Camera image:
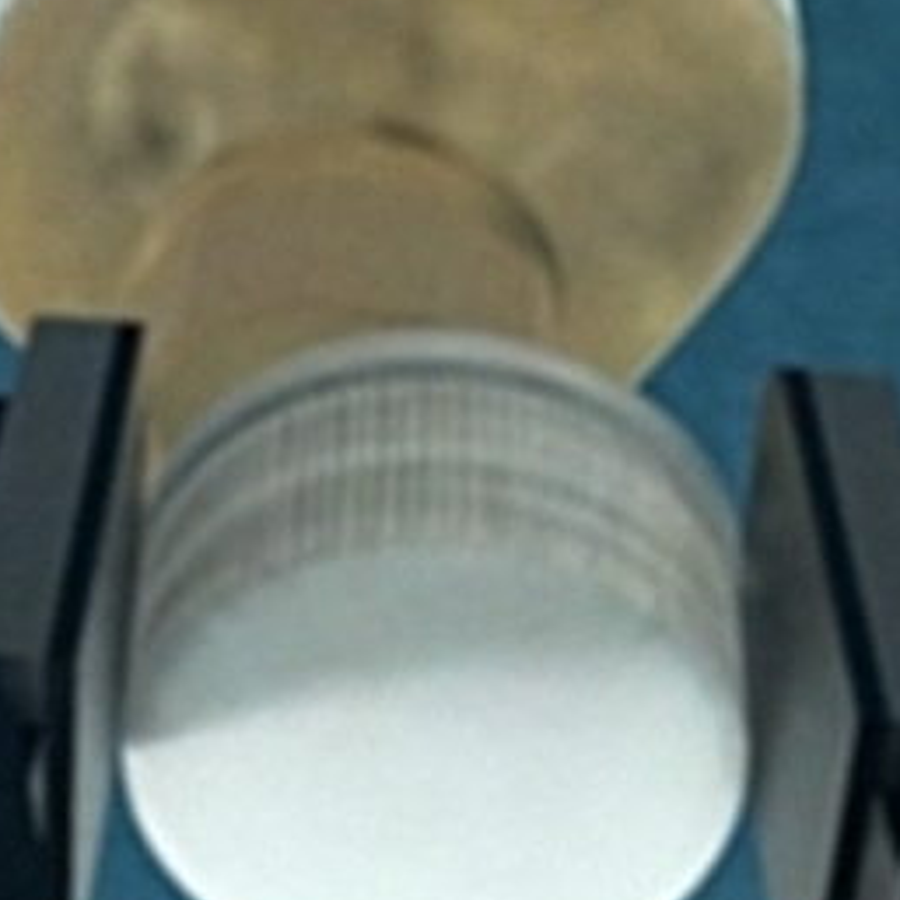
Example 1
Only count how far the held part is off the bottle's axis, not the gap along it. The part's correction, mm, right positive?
-7 mm

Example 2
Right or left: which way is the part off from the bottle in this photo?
It's off to the right.

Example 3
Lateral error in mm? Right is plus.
7 mm

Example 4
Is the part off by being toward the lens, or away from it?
Toward the lens, 4 mm.

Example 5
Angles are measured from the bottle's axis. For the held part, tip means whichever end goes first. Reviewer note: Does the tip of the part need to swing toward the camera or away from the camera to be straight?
The tip needs to swing 2.0° away from the camera.

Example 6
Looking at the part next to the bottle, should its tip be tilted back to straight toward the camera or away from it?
Its tip should be tilted back away from the camera.

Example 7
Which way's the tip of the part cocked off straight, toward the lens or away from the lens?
Toward
